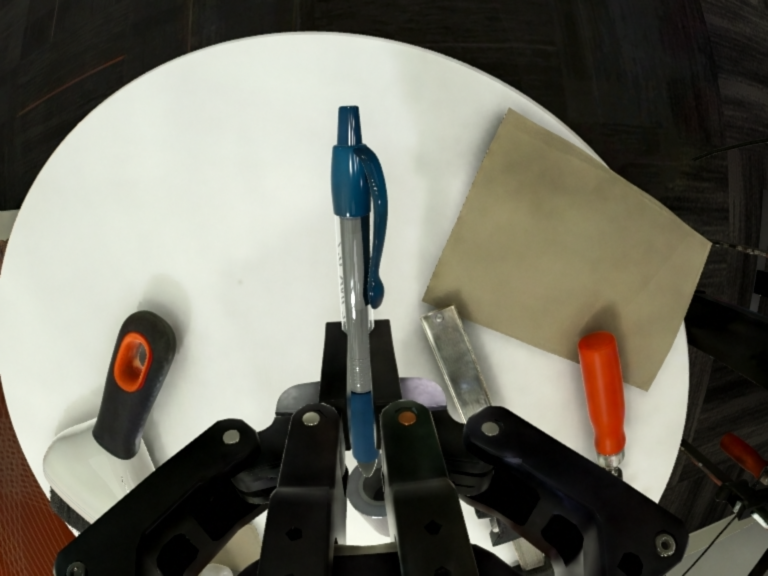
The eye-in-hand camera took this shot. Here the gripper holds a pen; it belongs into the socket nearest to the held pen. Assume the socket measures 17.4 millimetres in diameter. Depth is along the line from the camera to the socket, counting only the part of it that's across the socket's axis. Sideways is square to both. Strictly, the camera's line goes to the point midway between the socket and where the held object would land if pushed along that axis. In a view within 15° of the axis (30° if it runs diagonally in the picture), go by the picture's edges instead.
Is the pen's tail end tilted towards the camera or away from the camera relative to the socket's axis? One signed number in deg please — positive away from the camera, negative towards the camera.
2
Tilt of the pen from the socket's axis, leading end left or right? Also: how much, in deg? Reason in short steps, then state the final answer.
Leading end at [367, 473]
50 mm back along its center line: [362, 392]
If it were straight, that would be at [328, 411]
The difference has a component of 38.7 px right
At about 2.86 px/mm, that's 38.7 / 2.86 = 13.5 mm
Its tail end leans asin(13.5 / 50) = 16° that way, so its leading end points left
Answer: left, 16°
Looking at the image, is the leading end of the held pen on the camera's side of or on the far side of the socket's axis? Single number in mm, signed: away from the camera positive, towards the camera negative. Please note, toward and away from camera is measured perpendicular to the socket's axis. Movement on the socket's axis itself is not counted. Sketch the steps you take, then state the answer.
Leading end at [367, 473], socket at [381, 483]
Gap along the axis ≈ 8.1 mm
Pushed straight in, it lands at [372, 480]
Its miss has a component of 7.4 px away from the camera
Scale that way ≈ 1.9 px/mm
Offset = 7.4 / 1.9 = 3.9 mm
Answer: 3.9
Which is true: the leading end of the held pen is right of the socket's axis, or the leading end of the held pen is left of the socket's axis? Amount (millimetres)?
left, 2.7 mm
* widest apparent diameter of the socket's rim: 39 px
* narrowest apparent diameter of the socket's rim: 33 px
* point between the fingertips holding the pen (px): [359, 344]
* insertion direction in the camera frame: [0.23, 0.78, 0.58]
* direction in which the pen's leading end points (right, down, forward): [0.01, 0.89, 0.46]
